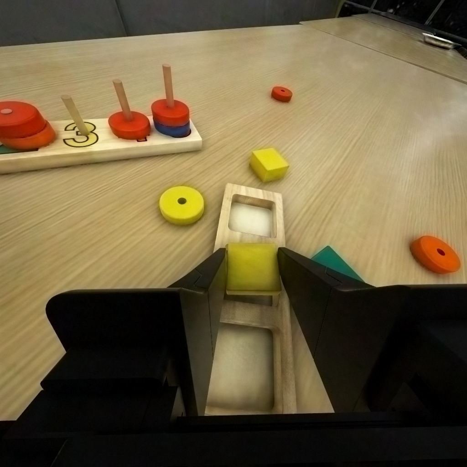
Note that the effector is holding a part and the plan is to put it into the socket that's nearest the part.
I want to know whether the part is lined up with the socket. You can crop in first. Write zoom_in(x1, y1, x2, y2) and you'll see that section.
zoom_in(160, 210, 290, 340)
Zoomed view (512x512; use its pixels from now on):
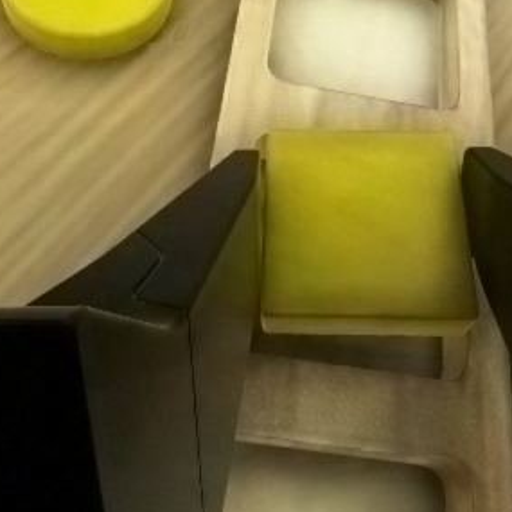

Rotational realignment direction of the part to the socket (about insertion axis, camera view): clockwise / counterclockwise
clockwise

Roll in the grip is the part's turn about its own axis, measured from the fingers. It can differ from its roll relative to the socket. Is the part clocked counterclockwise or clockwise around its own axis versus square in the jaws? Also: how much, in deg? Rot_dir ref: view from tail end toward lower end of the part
clockwise, 2°

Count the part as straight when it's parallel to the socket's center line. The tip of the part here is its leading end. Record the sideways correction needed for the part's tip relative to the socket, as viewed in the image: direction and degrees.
Left, 9°

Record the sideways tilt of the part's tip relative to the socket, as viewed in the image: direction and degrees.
Right, 9°
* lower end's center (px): [359, 240]
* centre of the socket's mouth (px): [355, 246]
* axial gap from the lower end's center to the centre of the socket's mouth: 3 mm
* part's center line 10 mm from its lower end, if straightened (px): [374, 219]
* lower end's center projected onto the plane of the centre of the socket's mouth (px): [354, 246]
